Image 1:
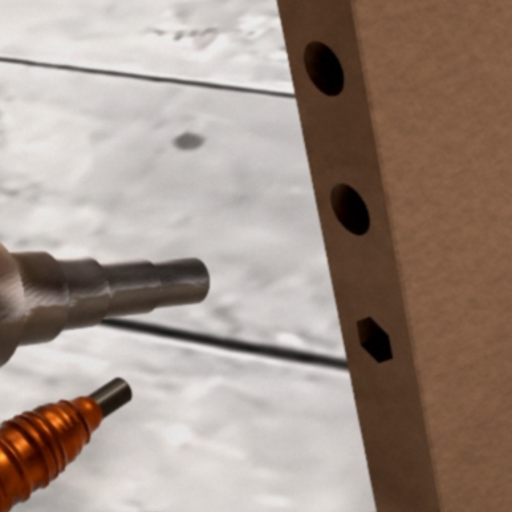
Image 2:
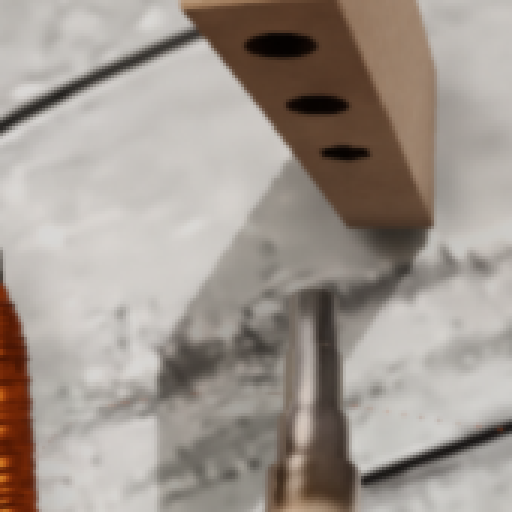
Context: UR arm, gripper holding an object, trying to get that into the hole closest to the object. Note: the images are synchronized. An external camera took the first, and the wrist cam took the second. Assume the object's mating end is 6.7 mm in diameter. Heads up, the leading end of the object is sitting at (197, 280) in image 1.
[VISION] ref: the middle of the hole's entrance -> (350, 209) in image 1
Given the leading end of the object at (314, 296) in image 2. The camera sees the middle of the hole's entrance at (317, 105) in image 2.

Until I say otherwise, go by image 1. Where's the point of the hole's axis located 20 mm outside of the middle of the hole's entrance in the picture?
(236, 275)
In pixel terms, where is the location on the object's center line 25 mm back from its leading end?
(36, 297)
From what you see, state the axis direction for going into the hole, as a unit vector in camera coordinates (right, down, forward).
[0.71, -0.40, 0.58]
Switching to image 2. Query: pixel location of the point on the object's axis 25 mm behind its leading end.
(313, 478)
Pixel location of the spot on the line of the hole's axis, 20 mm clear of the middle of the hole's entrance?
(314, 253)
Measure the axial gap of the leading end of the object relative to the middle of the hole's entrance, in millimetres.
26 mm
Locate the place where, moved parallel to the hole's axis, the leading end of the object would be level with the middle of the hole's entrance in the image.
(318, 99)
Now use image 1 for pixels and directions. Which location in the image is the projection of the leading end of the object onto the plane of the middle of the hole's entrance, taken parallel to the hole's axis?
(349, 193)
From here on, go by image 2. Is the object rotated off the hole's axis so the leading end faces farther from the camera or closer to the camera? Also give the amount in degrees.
Farther, 24.5°
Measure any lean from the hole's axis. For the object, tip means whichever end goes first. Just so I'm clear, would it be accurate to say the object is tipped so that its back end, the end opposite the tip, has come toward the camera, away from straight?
Yes
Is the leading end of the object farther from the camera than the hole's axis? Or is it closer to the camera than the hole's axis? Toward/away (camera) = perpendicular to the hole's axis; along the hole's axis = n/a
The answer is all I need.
Closer
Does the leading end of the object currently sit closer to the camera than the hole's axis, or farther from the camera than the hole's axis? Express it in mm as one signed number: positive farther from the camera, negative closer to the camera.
-3
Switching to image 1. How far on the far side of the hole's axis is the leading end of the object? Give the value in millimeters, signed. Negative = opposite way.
-2
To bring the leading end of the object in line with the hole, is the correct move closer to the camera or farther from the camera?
Farther
